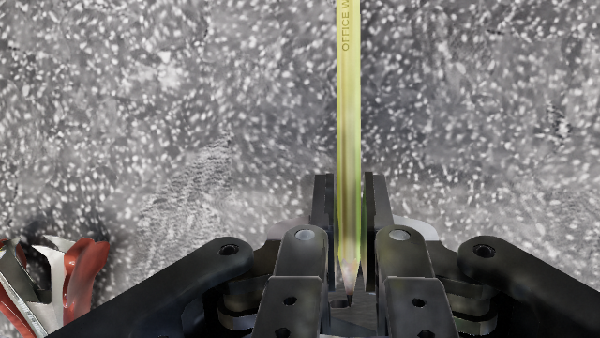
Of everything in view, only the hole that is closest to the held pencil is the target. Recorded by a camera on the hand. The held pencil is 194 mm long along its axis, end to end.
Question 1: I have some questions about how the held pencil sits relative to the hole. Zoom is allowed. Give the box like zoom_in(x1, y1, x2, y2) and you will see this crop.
zoom_in(280, 210, 400, 330)
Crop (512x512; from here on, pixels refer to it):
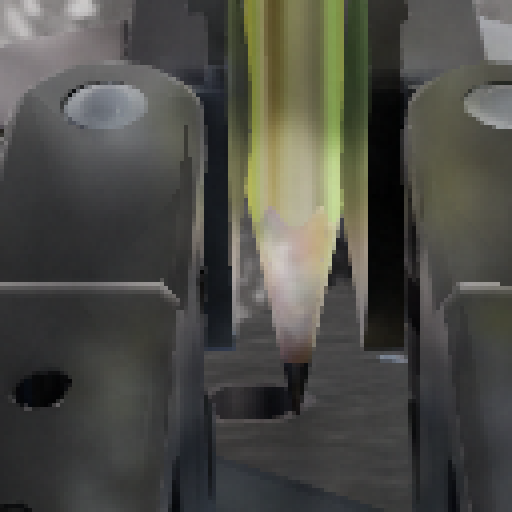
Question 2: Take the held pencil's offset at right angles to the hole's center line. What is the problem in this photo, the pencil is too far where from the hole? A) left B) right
B
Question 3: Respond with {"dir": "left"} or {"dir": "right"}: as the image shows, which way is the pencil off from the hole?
{"dir": "right"}
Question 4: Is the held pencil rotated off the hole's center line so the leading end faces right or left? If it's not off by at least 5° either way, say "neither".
neither
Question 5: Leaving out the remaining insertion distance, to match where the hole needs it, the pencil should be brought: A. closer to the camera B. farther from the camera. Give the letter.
B
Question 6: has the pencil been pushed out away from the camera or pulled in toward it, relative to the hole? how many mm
pulled in toward the camera, 3 mm
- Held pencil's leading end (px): (296, 414)
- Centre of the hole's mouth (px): (251, 402)
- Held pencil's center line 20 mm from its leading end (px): (295, 166)
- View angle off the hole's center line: 70°
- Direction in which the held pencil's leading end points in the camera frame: [0.01, 1.00, 0.07]
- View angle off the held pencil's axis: 70°
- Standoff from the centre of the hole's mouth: 0 mm
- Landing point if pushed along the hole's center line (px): (296, 414)
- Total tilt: 3°
